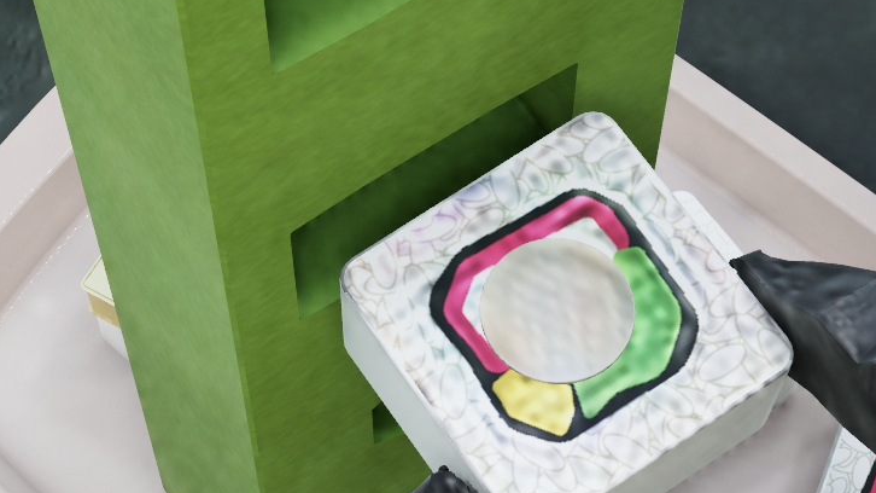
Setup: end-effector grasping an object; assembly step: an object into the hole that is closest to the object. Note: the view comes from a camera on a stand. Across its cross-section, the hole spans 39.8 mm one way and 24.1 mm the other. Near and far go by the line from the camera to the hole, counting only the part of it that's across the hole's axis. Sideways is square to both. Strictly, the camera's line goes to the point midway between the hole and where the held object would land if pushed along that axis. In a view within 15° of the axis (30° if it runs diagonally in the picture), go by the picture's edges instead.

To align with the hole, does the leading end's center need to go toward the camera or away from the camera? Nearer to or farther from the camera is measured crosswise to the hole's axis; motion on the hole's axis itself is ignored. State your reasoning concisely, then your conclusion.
Leading end at [463, 219], hole at [436, 193]
Gap along the axis ≈ 6.1 mm
Pushed straight in, it lands at [434, 181]
Its miss has a component of 10.8 px toward the camera
Scale that way ≈ 3.39 px/mm
Offset = 10.8 / 3.39 = 3.2 mm
Final answer: Away
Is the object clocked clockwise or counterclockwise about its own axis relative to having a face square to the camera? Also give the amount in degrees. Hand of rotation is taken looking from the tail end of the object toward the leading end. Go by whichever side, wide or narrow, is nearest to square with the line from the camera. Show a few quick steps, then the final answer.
Across its leading end, its midline runs from [334, 301] to [589, 139]
Square to the camera, that would run from [339, 312] to [588, 125]
So it's rolled about 15° clockwise
Final answer: Clockwise, 15 deg
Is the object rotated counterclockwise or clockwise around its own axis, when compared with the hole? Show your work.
Across its leading end, its midline runs from [334, 301] to [589, 139]
Matched to the hole, that would run from [334, 298] to [589, 142]
So it's rolled about 2° counterclockwise
Final answer: Counterclockwise
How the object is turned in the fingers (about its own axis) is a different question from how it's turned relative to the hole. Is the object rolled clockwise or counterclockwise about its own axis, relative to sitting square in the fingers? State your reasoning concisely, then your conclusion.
Across its leading end, its midline runs from [334, 301] to [589, 139]
Square in the fingers, that would run from [334, 303] to [590, 137]
So it's rolled about 2° clockwise
Final answer: Clockwise
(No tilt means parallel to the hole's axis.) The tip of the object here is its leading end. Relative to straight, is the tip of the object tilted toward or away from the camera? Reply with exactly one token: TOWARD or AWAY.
TOWARD
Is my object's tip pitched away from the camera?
No.
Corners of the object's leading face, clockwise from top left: [332, 268], [596, 102], [583, 174], [336, 331]
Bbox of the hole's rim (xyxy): [289, 58, 578, 323]
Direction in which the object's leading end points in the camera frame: [-0.55, -0.76, 0.35]
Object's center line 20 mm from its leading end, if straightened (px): [565, 349]
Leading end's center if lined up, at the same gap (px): [465, 231]
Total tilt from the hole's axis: 5 deg
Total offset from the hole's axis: 3.3 mm
